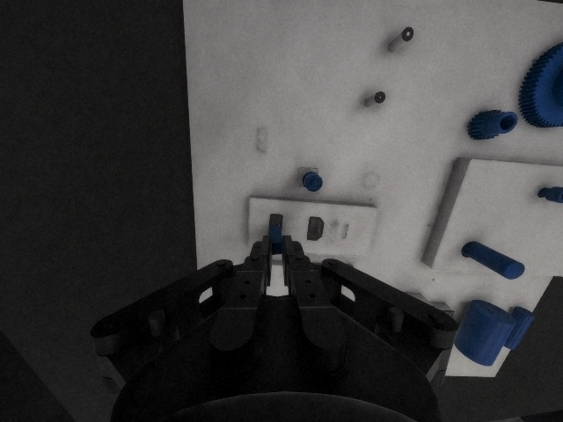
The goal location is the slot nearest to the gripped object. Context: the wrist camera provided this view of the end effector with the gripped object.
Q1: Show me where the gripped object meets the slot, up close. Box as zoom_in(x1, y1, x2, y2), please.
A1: zoom_in(220, 170, 320, 270)
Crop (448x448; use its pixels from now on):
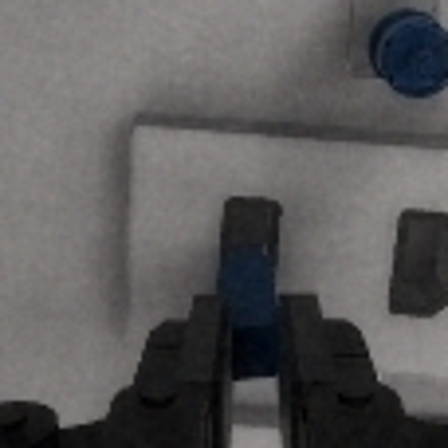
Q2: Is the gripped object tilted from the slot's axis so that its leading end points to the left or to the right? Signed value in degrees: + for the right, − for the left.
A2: -1.0
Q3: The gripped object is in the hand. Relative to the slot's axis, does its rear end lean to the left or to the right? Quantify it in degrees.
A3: 1.0° right
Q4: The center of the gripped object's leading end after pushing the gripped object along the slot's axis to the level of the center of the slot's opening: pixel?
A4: [250, 268]
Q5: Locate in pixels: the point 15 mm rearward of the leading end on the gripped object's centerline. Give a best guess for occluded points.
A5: [252, 320]
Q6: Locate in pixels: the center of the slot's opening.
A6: [248, 253]
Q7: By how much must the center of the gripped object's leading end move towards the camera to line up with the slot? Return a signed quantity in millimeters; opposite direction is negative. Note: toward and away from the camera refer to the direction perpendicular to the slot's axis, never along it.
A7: 3.2
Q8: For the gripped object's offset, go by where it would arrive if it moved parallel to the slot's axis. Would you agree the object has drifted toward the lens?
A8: No
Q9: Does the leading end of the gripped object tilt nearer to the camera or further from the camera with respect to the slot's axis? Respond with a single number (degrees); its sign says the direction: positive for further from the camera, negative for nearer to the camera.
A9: 0.1
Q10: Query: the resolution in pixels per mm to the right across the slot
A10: 4.9
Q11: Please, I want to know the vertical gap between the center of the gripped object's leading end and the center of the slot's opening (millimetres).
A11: 9.2
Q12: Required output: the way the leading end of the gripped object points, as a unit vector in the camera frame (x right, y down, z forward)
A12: [-0.05, -0.30, 0.95]
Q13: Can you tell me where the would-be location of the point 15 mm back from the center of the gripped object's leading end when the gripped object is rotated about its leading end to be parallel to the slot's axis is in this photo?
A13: [250, 320]
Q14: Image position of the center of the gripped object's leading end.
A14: [250, 286]
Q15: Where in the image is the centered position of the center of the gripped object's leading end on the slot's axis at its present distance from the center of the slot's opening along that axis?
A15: [248, 271]
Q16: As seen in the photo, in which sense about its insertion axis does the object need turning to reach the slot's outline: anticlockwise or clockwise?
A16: clockwise
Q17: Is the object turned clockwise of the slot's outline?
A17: No.
